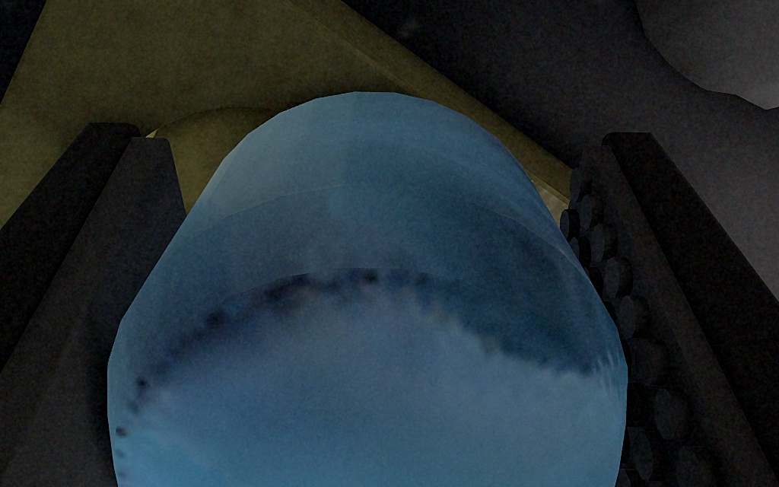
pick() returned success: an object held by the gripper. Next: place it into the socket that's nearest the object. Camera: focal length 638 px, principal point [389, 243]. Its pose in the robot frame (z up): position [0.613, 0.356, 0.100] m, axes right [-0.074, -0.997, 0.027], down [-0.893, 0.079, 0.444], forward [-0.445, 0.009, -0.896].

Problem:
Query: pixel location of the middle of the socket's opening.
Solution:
[255, 256]
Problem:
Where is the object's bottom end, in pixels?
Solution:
[372, 269]
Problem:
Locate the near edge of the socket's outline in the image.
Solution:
[277, 108]
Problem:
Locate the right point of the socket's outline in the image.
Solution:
[404, 283]
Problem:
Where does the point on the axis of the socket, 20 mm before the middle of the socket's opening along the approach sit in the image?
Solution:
[225, 344]
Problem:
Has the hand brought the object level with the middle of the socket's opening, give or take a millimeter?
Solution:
no
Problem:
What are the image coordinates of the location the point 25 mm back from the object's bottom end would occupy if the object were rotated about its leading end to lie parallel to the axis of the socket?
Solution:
[372, 433]
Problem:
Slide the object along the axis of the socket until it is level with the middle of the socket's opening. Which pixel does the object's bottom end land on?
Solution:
[371, 214]
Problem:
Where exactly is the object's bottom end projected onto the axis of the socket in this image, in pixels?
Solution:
[234, 318]
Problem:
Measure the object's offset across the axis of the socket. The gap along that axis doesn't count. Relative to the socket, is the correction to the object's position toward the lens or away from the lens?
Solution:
Away from the lens
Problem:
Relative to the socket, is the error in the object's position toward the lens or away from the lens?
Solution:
Toward the lens
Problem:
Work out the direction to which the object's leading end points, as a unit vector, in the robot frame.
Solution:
[-0.01, -0.01, -1.00]
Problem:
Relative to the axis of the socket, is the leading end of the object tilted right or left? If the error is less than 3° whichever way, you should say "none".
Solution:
none
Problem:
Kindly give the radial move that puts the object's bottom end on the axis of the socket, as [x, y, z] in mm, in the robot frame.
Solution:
[-4.8, 15.9, 0.0]
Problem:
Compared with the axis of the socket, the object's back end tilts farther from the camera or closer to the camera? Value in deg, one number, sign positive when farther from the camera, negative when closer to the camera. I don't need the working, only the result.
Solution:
0
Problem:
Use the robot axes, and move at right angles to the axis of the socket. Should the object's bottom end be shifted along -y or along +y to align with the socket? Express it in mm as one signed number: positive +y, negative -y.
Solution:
15.9
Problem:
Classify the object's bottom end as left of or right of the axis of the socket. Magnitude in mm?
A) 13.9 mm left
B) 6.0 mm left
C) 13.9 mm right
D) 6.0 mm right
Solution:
C
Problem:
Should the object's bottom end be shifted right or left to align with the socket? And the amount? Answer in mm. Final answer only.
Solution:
left, 13.9 mm
